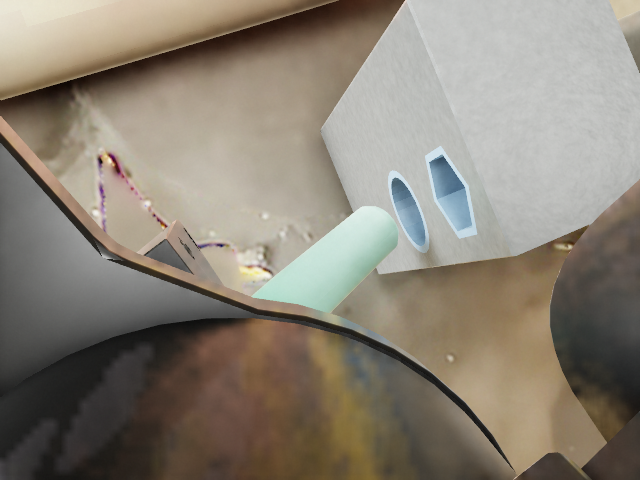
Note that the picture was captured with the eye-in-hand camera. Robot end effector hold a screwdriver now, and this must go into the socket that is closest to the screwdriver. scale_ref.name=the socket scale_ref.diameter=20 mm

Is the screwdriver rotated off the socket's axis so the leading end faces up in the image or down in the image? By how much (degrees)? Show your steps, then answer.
Leading end at x=386, y=220
30 mm back along its center line: x=305, y=291
If it were straight, that would be at x=281, y=263
The difference has a component of 34.5 px down in the image
At about 3.98 px/mm, that's 34.5 / 3.98 = 8.7 mm
Its rear end leans asin(8.7 / 30) = 17° that way, so its leading end points up in the image
Answer: up, 17°
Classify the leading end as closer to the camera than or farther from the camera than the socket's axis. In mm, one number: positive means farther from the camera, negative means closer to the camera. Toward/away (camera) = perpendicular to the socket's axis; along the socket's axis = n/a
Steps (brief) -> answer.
Leading end at x=386, y=220, socket at x=407, y=212
Gap along the axis ≈ 8.0 mm
Pushed straight in, it lands at x=413, y=209
Its miss has a component of 6.2 px closer to the camera
Scale that way ≈ 1.08 px/mm
Offset = 6.2 / 1.08 = 5.7 mm
Answer: -5.7
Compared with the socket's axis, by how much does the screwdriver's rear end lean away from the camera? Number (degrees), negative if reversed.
-15
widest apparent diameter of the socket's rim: 74 px
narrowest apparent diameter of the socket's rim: 21 px
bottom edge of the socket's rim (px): x=422, y=246
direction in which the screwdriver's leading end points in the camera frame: [0.70, -0.59, 0.40]
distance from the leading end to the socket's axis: 5.8 mm
